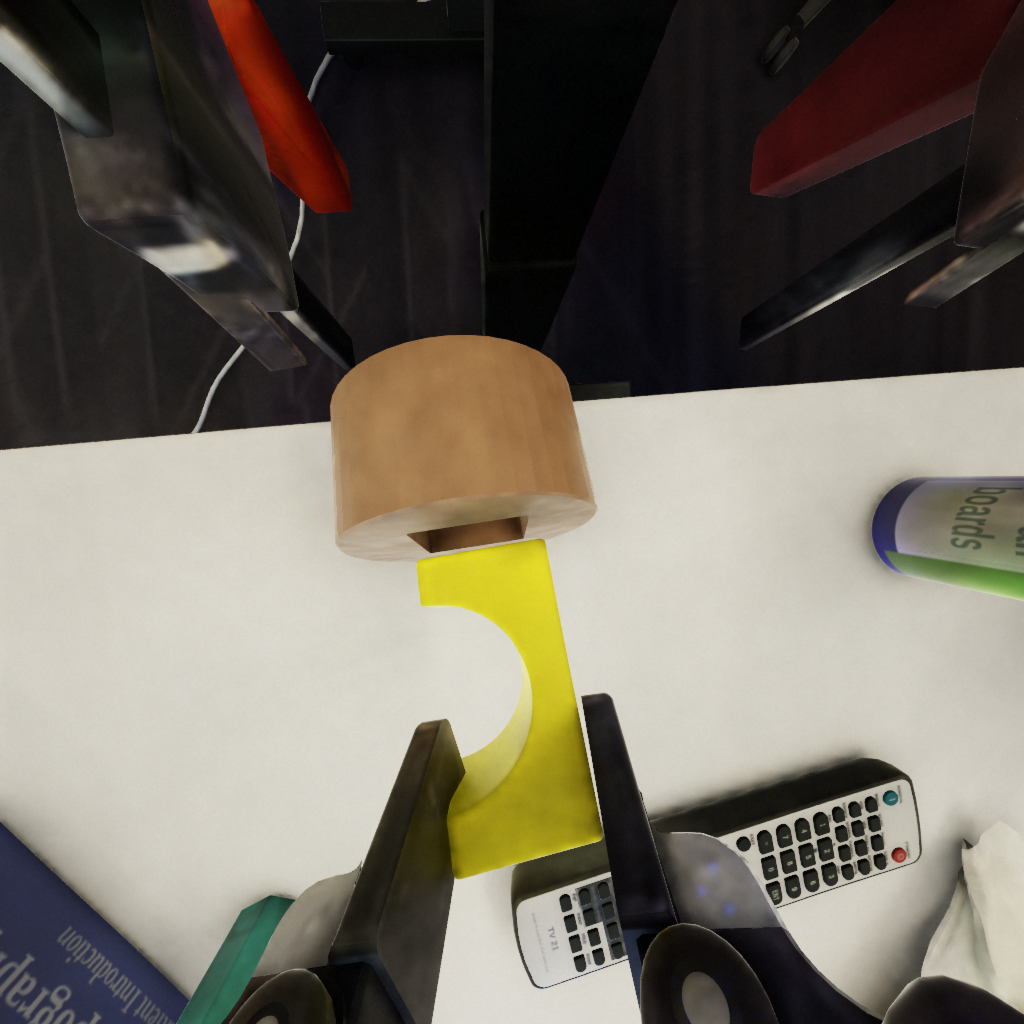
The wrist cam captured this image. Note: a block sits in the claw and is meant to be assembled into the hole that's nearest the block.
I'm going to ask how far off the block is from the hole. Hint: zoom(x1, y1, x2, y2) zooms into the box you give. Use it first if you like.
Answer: zoom(190, 350, 800, 960)
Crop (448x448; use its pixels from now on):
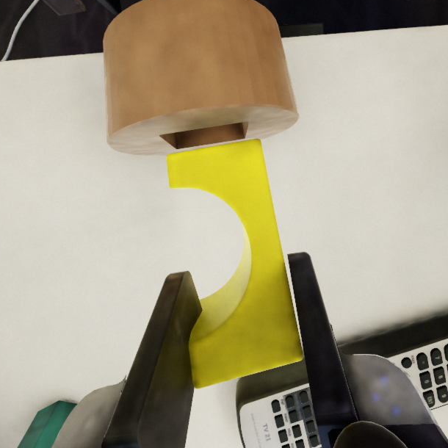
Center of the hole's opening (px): (208, 137)
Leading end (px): (214, 151)
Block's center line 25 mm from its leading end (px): (226, 224)
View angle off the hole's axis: 78°
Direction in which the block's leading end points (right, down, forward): [-0.18, -0.95, 0.24]
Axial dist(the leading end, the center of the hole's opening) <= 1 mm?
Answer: No
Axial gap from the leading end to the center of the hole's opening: 8.4 mm
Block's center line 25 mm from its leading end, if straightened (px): (225, 225)
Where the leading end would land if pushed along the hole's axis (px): (211, 129)
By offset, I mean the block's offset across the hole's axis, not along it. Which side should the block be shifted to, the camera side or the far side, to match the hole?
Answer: The far side, 12.6 mm.
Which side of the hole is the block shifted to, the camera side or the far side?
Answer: The camera side, 12.6 mm.
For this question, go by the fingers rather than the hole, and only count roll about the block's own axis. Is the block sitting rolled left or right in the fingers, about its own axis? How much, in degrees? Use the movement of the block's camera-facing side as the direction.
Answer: 13° right
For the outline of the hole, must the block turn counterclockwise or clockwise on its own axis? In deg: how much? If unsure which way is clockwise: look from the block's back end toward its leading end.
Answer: 3° counterclockwise
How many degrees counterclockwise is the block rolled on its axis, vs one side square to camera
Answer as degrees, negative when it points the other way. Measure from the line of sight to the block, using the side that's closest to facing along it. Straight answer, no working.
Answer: -1
